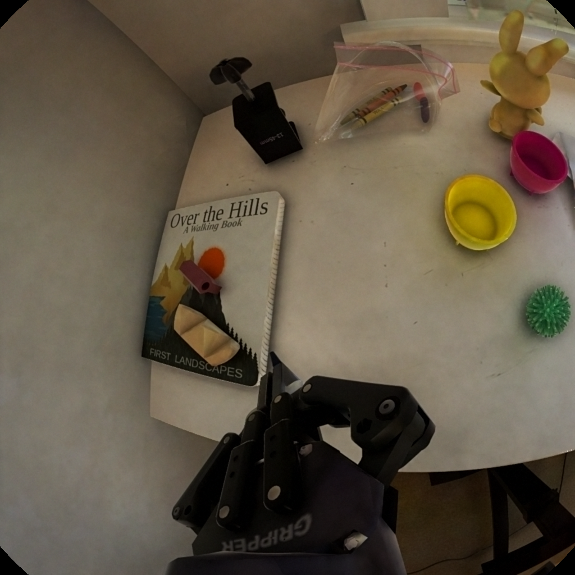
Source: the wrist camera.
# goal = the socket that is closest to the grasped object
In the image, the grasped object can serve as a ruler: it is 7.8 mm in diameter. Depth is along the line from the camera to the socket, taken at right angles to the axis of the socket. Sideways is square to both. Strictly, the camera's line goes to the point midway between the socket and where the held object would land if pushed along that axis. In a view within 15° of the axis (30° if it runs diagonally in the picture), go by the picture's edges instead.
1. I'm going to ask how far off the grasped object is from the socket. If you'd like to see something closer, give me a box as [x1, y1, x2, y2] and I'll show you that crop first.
[180, 280, 320, 420]
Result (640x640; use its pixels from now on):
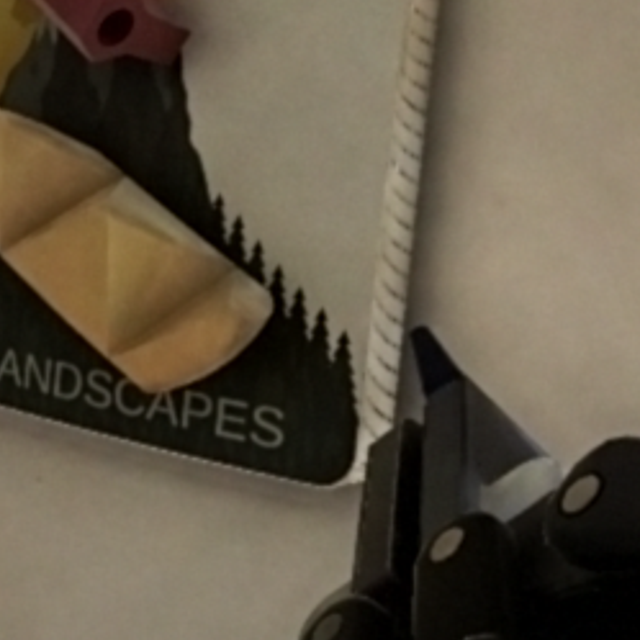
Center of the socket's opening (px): [115, 27]
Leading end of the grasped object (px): [417, 330]
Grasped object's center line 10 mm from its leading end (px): [441, 380]
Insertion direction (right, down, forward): [-0.72, -0.54, 0.45]
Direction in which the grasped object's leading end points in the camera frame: [-0.40, -0.64, 0.66]
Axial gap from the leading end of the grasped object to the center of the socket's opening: 86.6 mm
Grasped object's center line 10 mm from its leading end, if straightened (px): [462, 370]
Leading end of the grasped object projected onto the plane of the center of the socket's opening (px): [108, 35]
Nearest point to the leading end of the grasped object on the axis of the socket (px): [426, 321]

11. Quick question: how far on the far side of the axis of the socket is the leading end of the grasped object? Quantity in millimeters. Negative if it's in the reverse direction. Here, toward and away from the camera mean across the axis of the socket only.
-0.1

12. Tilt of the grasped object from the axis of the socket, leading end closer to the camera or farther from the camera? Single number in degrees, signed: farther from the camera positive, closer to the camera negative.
12.3

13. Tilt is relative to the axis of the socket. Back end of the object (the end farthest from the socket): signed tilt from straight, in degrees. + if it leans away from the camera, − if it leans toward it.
-12.3°

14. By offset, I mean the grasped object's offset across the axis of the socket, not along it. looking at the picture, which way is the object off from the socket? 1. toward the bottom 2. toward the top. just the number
1

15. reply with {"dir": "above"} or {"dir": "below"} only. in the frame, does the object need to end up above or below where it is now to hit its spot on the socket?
{"dir": "above"}

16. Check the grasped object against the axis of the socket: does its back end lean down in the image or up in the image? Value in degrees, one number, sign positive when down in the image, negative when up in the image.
19.0
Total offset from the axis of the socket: 2.0 mm
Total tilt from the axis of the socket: 22.5 degrees
